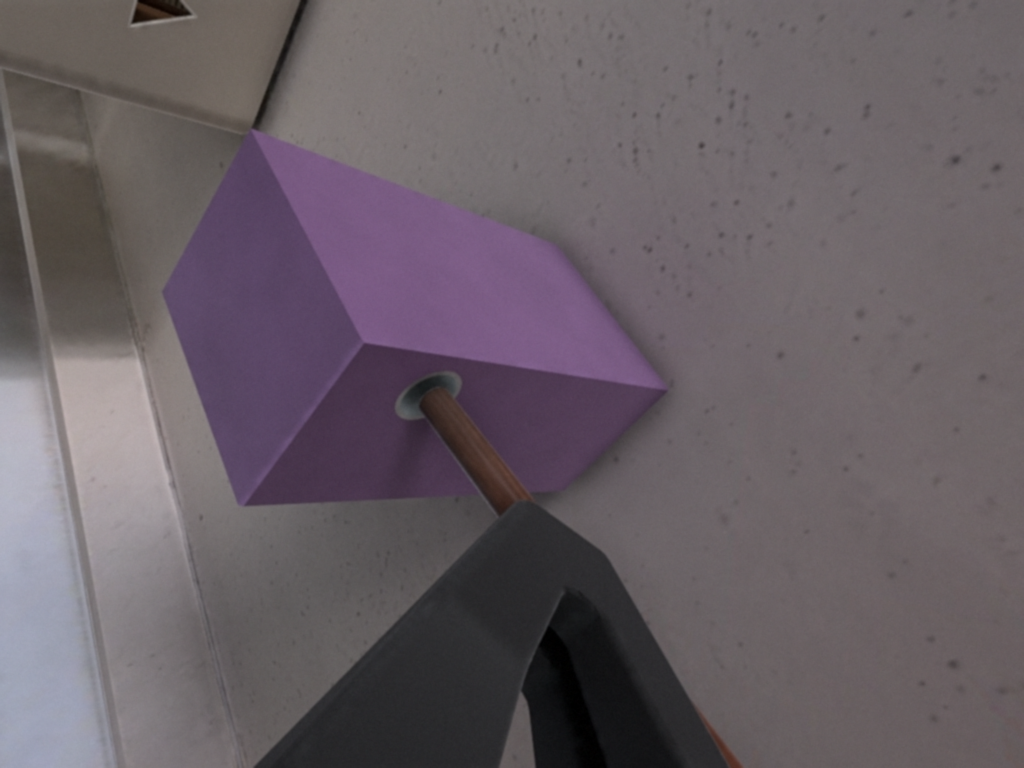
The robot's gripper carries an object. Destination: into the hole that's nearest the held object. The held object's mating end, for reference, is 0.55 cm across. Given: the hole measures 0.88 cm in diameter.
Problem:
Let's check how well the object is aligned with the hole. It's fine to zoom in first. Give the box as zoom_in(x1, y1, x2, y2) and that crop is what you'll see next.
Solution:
zoom_in(350, 350, 500, 500)
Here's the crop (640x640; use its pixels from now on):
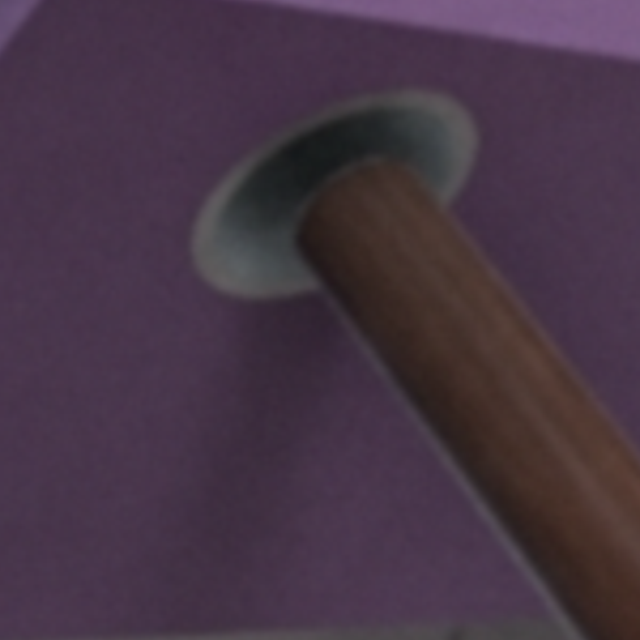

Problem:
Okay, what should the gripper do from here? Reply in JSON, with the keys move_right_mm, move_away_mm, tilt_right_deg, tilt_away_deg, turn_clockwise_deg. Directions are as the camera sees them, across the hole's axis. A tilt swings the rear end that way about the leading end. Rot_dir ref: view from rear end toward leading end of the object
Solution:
{"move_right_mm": -0.2, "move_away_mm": 0.8, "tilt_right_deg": -7, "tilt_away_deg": -9, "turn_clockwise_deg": 0}

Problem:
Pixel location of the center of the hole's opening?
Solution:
(336, 196)

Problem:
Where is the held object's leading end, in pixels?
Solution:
(342, 194)

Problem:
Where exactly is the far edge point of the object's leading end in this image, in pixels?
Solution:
(354, 218)

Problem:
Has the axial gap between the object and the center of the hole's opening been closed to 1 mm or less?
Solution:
Yes

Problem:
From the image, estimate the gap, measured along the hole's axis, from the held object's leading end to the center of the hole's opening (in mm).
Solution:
0.5 mm

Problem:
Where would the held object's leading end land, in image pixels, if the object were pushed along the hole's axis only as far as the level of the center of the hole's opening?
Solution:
(335, 182)

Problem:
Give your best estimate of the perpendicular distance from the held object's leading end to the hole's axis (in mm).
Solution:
0.8 mm
